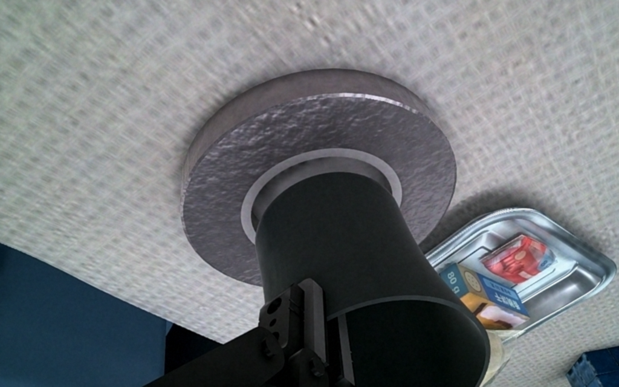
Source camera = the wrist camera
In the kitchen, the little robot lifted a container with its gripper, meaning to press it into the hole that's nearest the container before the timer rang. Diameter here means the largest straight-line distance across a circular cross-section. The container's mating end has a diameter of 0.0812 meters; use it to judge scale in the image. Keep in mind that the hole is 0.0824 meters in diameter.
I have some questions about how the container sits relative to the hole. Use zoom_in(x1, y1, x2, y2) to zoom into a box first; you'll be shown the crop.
zoom_in(120, 37, 470, 387)
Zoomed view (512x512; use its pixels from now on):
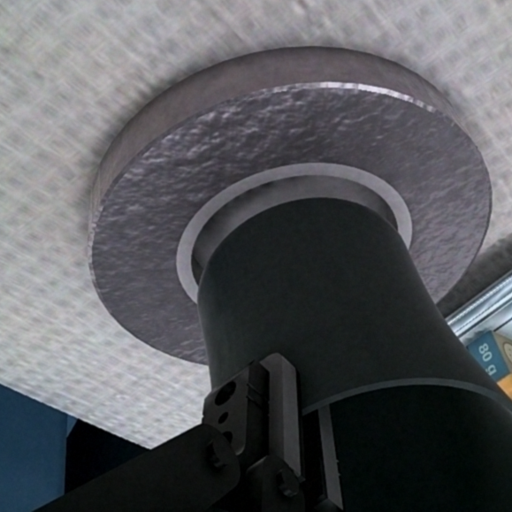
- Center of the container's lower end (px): (305, 290)
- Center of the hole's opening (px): (296, 254)
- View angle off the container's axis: 38°
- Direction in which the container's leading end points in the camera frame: [-0.19, -0.51, 0.84]
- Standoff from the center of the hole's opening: 19.4 mm
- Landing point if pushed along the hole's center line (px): (295, 252)
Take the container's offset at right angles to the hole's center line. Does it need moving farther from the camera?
Yes.
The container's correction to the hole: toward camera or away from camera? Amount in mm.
Away from camera, 1.2 mm.
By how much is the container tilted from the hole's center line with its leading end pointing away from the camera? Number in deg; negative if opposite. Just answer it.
13
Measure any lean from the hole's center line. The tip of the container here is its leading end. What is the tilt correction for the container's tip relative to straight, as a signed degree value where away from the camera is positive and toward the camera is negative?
-13°
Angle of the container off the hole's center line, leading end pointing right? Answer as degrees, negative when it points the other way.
-4
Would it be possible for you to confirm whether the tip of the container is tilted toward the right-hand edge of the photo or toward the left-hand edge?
It is tilted toward the left-hand edge.
